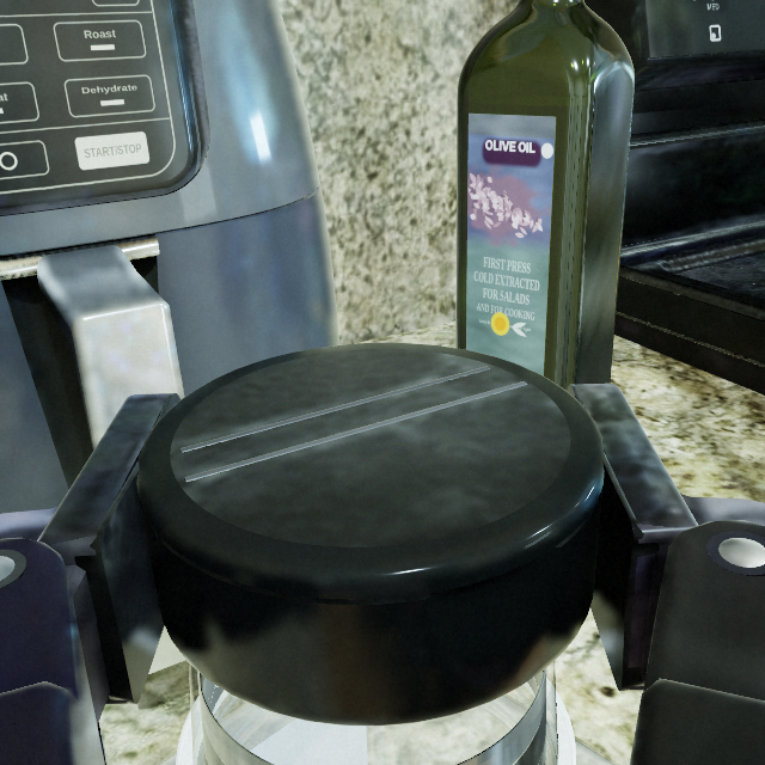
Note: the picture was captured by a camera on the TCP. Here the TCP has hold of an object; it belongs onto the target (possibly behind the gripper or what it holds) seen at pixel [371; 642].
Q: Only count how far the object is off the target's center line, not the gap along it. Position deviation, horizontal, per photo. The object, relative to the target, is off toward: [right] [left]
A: Right
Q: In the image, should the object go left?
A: Yes
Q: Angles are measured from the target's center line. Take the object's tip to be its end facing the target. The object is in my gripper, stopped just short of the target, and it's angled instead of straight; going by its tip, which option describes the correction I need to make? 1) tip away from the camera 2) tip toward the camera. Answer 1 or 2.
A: 2
